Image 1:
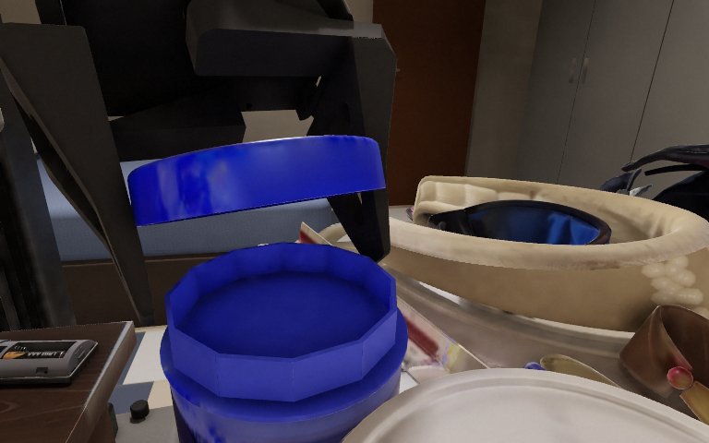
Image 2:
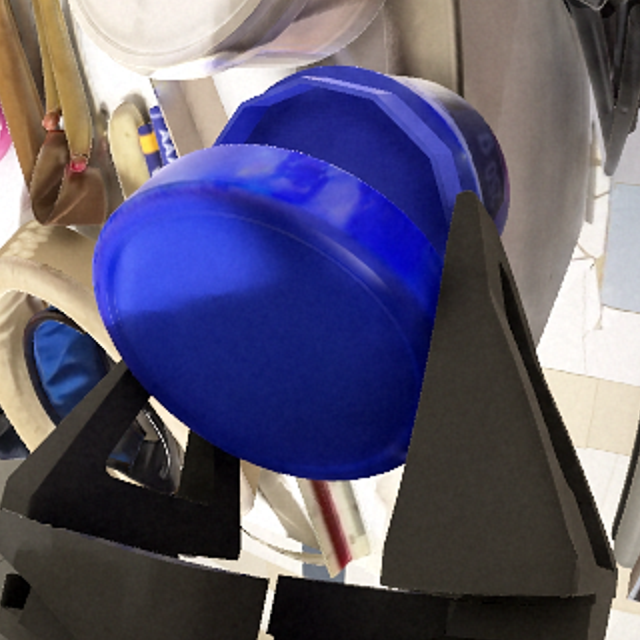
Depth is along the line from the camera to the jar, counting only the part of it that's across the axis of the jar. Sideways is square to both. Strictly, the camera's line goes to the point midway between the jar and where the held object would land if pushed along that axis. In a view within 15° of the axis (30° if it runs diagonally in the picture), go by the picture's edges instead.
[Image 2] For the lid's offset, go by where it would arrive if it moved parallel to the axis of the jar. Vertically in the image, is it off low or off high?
Low

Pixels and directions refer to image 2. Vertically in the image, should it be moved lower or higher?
Higher

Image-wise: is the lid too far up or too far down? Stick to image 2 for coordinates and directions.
Too far down

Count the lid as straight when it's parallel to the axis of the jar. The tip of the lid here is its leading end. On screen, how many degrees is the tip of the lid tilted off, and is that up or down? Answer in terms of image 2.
20°, up

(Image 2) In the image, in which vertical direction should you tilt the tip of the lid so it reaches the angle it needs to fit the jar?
Down
